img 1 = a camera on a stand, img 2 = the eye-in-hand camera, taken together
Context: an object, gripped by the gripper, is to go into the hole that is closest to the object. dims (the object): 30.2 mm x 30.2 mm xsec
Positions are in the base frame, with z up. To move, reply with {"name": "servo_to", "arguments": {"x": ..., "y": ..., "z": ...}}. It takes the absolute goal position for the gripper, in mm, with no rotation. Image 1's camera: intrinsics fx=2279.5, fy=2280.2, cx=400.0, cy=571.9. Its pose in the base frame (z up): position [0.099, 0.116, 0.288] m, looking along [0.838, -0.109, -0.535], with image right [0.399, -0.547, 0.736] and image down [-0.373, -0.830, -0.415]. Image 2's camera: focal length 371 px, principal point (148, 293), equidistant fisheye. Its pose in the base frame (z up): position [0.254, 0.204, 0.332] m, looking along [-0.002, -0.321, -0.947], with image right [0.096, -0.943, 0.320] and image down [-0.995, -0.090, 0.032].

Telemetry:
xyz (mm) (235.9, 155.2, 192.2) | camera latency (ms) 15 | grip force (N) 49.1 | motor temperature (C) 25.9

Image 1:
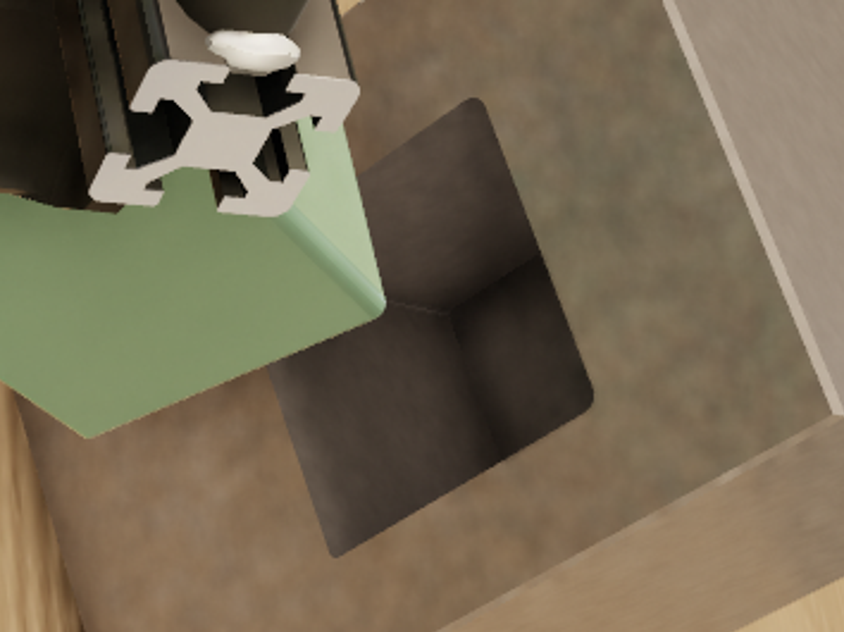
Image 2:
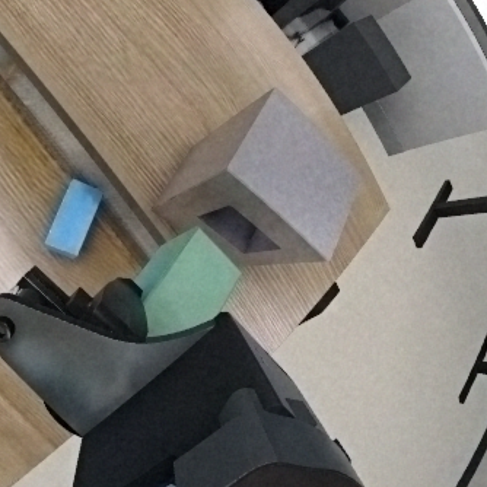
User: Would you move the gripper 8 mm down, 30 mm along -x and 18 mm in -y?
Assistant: {"name": "servo_to", "arguments": {"x": 205.9, "y": 137.2, "z": 184.2}}

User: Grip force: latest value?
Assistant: 49.1 N
